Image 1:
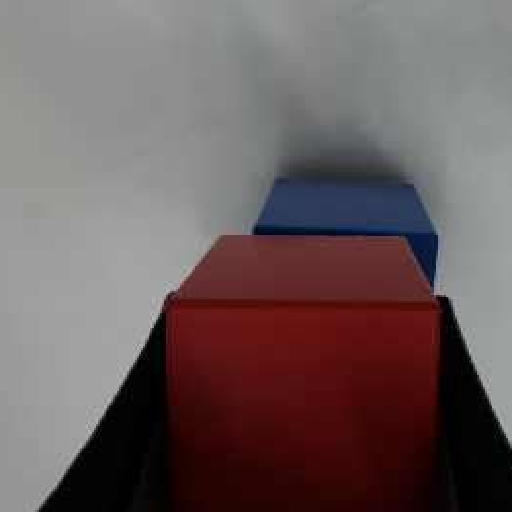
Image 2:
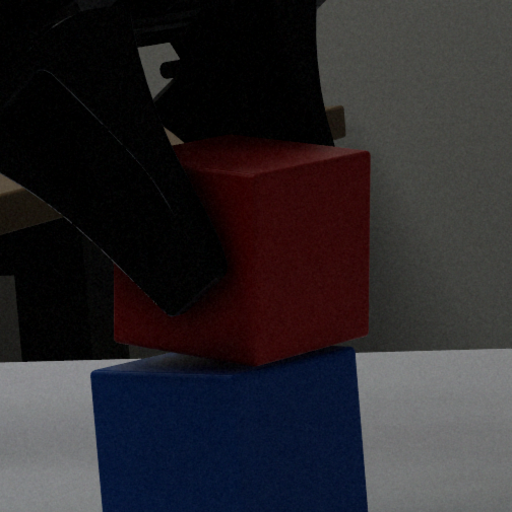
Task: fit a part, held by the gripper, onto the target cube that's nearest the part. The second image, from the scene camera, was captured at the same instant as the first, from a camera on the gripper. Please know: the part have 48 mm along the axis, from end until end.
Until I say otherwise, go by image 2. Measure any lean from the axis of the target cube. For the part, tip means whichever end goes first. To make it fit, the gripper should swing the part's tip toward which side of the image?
Right

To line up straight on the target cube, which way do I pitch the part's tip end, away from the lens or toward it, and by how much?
Toward the lens, 5°

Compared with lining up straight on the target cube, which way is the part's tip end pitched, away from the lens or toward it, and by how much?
Away from the lens, 5°

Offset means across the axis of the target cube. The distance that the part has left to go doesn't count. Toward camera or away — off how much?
6 mm away from the camera.

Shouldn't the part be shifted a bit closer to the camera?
Yes

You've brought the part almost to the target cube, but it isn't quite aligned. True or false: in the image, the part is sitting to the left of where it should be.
False
